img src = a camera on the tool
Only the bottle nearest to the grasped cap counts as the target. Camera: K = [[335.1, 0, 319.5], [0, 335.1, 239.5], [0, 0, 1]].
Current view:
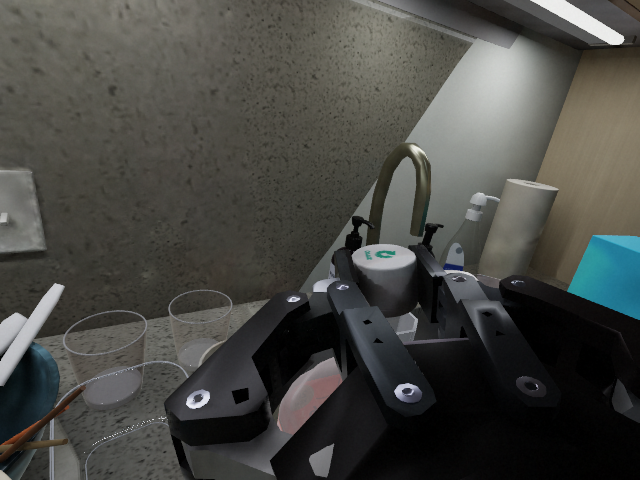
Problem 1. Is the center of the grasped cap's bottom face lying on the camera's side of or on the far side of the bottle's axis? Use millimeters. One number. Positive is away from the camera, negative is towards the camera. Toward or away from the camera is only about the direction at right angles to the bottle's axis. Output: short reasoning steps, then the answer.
Lower end at [383, 299], bottle at [390, 316]
Gap along the axis ≈ 6.7 mm
Pushed straight on, it lands at [380, 310]
Its miss has a component of 3.3 px away from the camera
Scale that way ≈ 1.07 px/mm
Offset = 3.3 / 1.07 = 3.1 mm
So: 3.1
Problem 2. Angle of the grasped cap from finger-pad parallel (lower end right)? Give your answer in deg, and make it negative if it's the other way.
0
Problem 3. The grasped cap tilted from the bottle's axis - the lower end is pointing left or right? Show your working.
Lower end at [383, 299]
20 mm back along its center line: [383, 261]
If it were straight, that would be at [391, 262]
The difference has a component of 8.0 px left
At about 2.19 px/mm, that's 8.0 / 2.19 = 3.7 mm
Its upper end leans asin(3.7 / 20) = 11° that way, so its lower end points right
So: Right
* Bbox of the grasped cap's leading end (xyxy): [349, 282, 417, 318]
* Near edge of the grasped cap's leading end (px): [378, 318]
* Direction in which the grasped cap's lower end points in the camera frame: [0.06, 0.93, 0.36]
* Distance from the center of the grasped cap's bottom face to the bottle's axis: 6.2 mm
